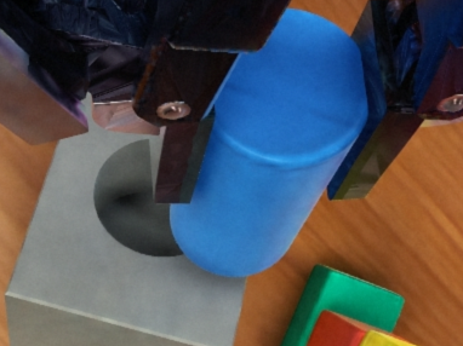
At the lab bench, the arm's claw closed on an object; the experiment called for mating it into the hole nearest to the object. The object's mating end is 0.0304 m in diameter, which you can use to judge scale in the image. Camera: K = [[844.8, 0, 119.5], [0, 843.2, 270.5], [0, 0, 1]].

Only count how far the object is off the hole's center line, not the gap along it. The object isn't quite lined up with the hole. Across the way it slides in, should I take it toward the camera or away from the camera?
away
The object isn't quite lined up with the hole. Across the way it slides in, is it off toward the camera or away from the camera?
toward
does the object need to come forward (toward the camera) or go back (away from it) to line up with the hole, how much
back, 2 mm
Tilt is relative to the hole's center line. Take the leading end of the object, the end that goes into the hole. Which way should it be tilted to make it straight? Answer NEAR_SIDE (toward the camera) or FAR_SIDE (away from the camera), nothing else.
NEAR_SIDE
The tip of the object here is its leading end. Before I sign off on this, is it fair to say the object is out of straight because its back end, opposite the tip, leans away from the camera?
No
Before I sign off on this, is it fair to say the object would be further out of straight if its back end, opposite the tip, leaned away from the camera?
No
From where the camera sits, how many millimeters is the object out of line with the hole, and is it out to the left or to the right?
18 mm, to the right
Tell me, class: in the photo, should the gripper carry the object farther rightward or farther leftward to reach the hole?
It should carry it farther leftward.
